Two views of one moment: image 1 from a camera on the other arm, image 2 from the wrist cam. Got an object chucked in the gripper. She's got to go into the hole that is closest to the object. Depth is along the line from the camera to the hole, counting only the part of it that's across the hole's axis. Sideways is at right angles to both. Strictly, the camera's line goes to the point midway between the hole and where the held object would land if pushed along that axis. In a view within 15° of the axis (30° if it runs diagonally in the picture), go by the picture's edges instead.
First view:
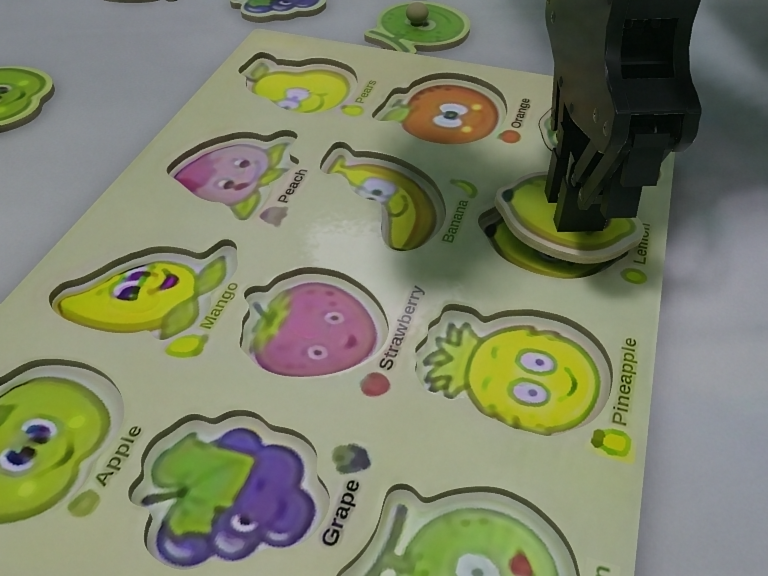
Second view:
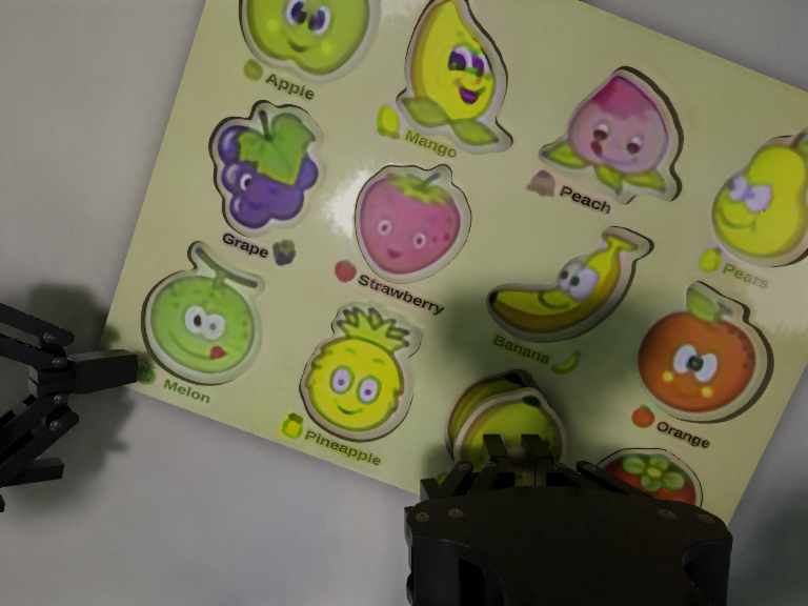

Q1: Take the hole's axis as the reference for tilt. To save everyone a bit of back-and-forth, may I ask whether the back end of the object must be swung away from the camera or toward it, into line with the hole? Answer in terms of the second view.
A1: Toward

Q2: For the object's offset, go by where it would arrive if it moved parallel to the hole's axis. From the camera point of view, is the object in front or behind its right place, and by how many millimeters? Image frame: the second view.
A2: Behind, 6.1 mm

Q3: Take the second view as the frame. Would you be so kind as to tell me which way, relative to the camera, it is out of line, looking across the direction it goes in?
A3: Away from the camera

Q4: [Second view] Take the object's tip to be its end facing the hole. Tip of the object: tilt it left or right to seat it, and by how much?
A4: Left by 3°

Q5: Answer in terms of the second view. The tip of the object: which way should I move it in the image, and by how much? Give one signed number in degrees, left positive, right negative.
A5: 3°

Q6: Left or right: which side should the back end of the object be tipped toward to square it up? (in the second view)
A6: Right
